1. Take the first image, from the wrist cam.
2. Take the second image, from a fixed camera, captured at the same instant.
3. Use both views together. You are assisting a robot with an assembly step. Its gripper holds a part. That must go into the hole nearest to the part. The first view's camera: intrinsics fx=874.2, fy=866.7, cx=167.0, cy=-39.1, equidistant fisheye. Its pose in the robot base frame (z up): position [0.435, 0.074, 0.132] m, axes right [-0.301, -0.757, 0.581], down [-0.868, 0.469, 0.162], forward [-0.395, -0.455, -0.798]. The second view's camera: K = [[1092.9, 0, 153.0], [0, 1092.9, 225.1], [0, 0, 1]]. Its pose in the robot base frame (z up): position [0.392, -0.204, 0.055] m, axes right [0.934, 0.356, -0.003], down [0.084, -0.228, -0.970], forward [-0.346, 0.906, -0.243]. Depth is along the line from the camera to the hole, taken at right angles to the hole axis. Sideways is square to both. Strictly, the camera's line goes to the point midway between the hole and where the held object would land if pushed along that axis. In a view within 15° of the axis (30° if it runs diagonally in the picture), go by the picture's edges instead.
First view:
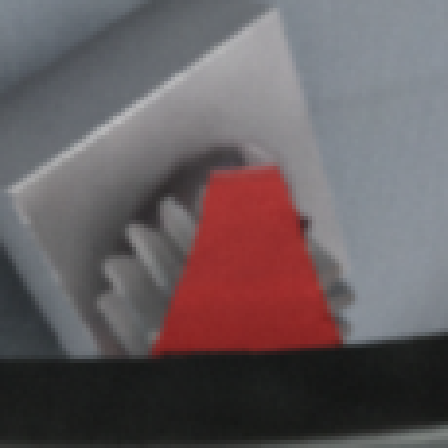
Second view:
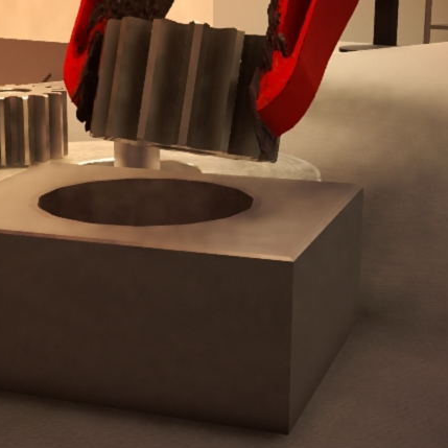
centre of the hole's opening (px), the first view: (211, 245)
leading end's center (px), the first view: (199, 275)
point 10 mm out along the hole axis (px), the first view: (241, 264)
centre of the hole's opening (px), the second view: (145, 199)
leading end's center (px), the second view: (182, 149)
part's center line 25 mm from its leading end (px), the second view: (198, 37)
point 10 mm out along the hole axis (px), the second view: (145, 154)
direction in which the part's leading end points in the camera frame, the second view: [-0.14, 0.99, 0.04]
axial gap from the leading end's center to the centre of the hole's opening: 0.0098 m
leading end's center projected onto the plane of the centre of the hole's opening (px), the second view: (182, 192)
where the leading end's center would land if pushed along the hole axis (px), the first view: (170, 255)
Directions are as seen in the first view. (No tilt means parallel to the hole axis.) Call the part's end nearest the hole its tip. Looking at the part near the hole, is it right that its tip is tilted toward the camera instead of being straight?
No
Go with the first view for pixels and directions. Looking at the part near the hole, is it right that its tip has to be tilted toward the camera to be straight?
Yes
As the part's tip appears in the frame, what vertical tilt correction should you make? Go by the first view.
Tip tilted down
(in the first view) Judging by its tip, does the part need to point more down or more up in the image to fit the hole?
down
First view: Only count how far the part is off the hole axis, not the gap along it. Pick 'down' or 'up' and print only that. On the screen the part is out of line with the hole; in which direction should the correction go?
up
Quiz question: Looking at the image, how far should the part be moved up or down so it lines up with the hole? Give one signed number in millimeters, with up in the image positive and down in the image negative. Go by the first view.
+6.7 mm
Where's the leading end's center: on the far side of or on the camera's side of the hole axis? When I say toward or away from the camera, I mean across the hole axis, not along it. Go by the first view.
camera's side
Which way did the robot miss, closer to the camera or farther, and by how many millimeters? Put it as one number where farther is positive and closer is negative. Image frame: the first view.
-8.6 mm
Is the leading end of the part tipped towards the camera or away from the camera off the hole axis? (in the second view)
towards
